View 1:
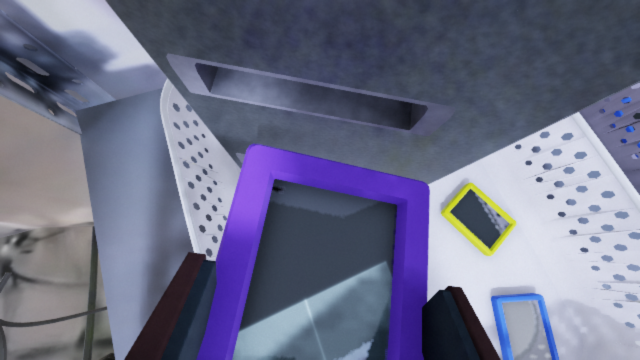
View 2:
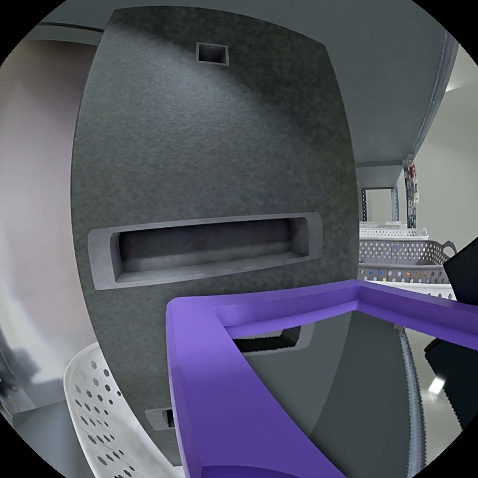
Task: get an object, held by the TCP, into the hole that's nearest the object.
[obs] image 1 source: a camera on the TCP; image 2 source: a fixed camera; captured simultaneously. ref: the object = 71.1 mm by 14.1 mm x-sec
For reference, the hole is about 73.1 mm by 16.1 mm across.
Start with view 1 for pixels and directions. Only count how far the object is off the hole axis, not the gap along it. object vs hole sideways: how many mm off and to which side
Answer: 14.1 mm, right
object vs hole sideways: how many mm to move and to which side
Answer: 14.1 mm, left
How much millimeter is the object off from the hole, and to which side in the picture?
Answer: 14.1 mm to the right
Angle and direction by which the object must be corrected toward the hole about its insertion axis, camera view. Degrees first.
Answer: 6.7° counterclockwise
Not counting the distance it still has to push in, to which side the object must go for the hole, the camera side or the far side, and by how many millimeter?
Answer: To the camera side, 20.3 mm.
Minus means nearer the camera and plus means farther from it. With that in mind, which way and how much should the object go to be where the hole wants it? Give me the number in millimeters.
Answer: -20.3 mm
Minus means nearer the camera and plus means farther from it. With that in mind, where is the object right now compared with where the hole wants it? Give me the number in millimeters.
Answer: +20.3 mm
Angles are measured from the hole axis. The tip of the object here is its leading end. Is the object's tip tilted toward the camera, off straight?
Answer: No.
